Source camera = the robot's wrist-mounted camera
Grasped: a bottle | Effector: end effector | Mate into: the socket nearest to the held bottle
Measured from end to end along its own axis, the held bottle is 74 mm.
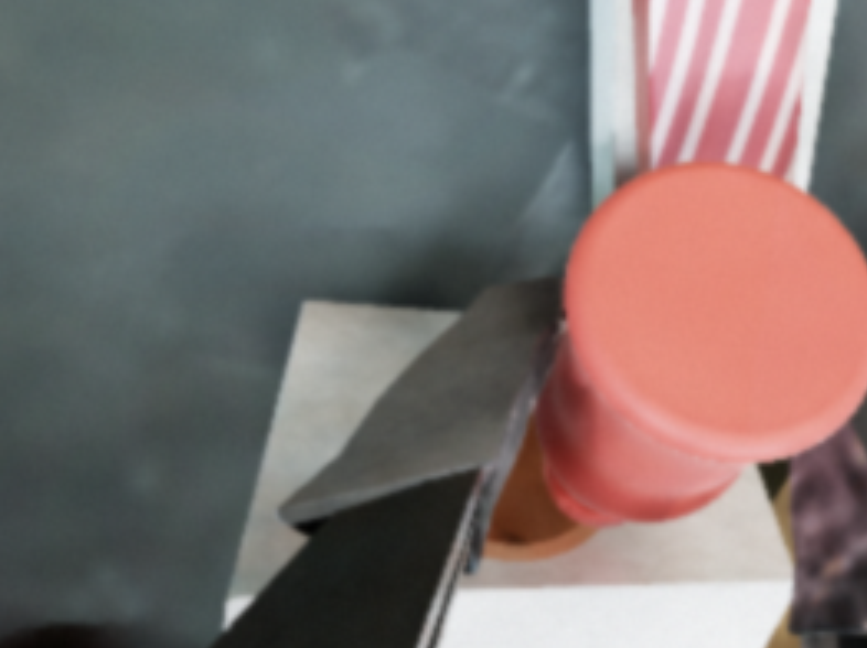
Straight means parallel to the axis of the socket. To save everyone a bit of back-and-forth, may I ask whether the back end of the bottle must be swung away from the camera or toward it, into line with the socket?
Away

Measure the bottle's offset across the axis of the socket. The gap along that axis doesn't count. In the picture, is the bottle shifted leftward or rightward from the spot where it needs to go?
It's shifted rightward.
